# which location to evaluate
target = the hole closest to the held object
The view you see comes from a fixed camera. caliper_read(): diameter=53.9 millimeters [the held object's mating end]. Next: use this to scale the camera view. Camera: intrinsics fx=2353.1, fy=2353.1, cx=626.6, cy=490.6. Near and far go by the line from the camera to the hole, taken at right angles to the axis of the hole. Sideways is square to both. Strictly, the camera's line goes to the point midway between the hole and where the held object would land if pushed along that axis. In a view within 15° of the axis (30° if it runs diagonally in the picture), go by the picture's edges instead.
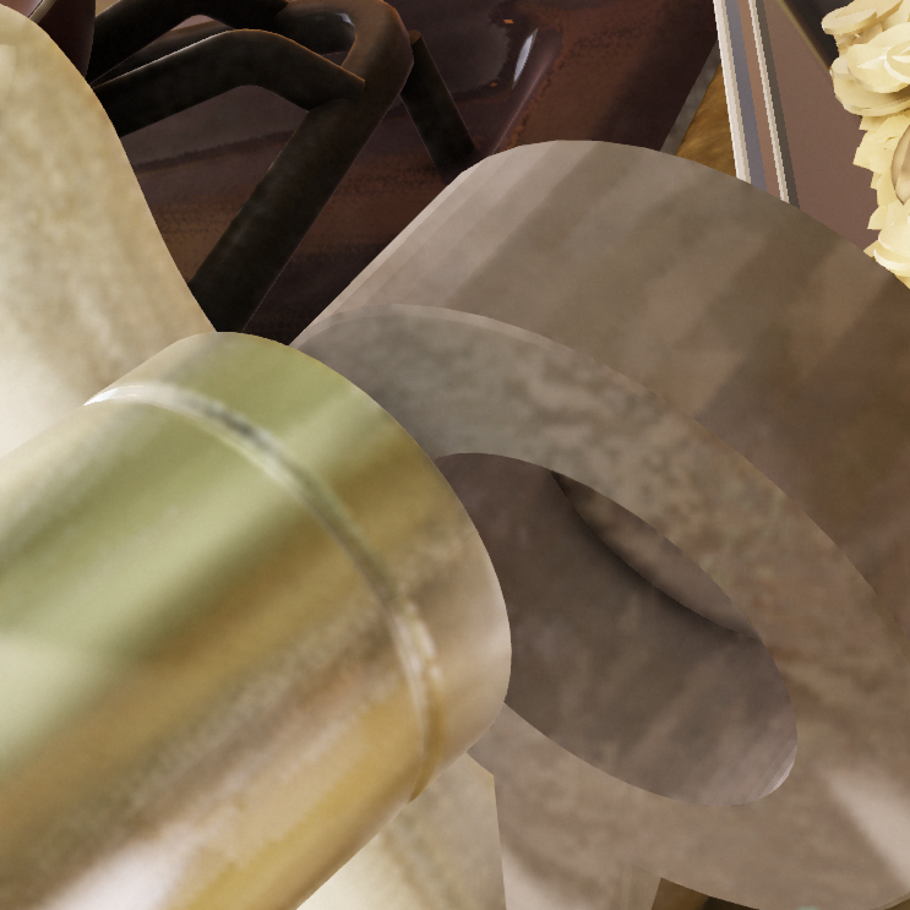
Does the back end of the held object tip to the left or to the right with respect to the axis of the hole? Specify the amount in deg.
7 degrees left
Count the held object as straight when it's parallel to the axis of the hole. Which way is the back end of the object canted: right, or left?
It's canted left.
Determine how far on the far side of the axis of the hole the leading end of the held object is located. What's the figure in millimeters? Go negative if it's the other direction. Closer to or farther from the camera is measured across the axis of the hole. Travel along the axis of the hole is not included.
-3.7
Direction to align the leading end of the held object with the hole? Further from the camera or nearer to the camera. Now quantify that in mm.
3.7 mm further
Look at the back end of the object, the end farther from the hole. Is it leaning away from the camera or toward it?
Toward it
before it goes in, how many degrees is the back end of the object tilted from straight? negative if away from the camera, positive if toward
+8°
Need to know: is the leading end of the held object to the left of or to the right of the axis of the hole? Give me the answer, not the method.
left
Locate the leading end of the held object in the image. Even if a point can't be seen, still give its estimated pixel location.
(317, 549)
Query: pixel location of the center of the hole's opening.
(589, 636)
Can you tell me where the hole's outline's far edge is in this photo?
(512, 710)
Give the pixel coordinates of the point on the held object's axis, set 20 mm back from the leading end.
(188, 651)
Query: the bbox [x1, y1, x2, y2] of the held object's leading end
[135, 328, 514, 753]
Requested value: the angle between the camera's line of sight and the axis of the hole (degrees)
62
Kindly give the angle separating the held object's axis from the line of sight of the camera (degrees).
57
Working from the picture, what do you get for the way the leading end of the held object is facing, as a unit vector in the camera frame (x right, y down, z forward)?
[0.58, -0.51, 0.64]
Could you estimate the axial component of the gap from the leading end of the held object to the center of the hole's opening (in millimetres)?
15.6
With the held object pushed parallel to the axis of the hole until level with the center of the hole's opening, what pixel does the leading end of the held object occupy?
(403, 456)
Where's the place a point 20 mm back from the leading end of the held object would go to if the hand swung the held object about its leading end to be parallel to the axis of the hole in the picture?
(199, 678)
